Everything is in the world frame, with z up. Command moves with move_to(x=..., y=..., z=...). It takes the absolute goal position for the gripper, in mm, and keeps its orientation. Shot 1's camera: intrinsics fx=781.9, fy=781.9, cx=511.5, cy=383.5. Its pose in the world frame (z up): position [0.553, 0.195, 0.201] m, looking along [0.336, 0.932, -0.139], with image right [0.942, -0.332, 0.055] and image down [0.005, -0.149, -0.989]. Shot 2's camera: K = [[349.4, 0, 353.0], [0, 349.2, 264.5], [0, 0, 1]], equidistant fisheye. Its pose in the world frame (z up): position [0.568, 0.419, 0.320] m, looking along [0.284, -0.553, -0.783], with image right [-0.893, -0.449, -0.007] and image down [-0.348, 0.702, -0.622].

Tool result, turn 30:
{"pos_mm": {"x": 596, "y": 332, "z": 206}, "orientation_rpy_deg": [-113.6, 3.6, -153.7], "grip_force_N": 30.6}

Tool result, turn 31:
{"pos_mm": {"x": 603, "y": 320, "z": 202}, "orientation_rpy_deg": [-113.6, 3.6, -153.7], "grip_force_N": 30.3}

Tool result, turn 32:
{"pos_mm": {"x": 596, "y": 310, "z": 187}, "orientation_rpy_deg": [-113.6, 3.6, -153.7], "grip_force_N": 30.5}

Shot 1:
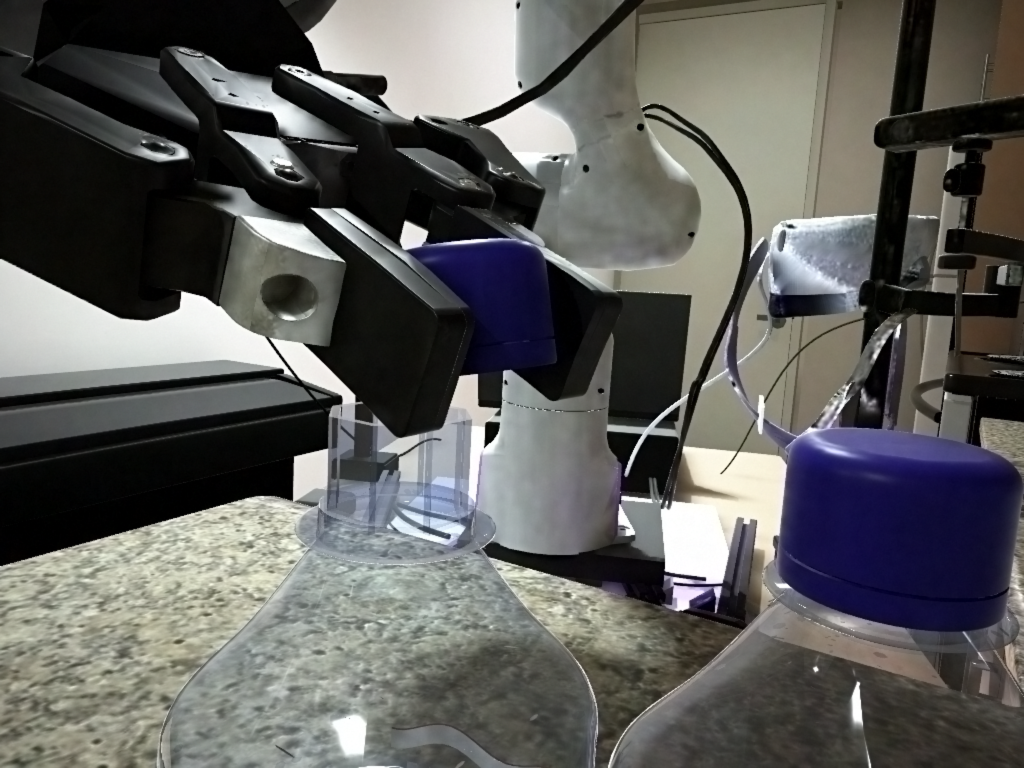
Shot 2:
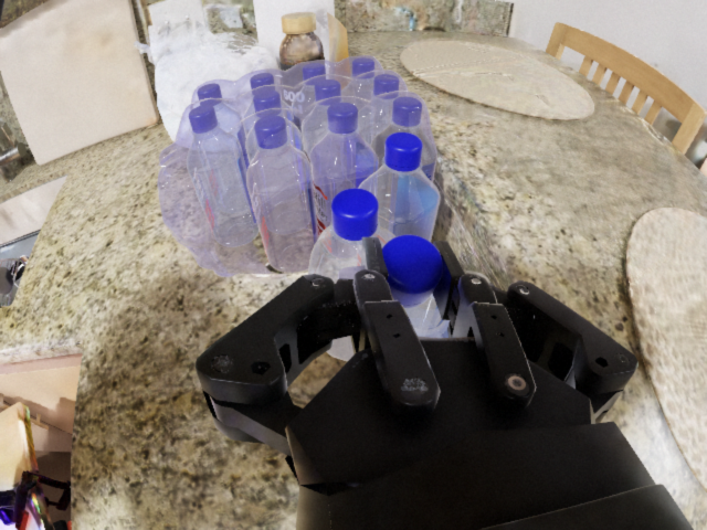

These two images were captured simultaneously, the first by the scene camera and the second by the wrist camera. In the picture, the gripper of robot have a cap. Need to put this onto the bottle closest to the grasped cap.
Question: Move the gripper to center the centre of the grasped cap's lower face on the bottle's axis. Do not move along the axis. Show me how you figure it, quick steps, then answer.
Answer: Now at {"x": 596, "y": 310, "z": 187}
Move by {"x": -12, "y": -2, "z": 0}
x: 596 - 12 = 584
y: 310 - 2 = 308
z: 187 + 0 = 187
So: move_to(x=584, y=308, z=187)

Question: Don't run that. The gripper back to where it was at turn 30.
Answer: move_to(x=596, y=332, z=206)

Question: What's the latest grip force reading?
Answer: 30.5 N
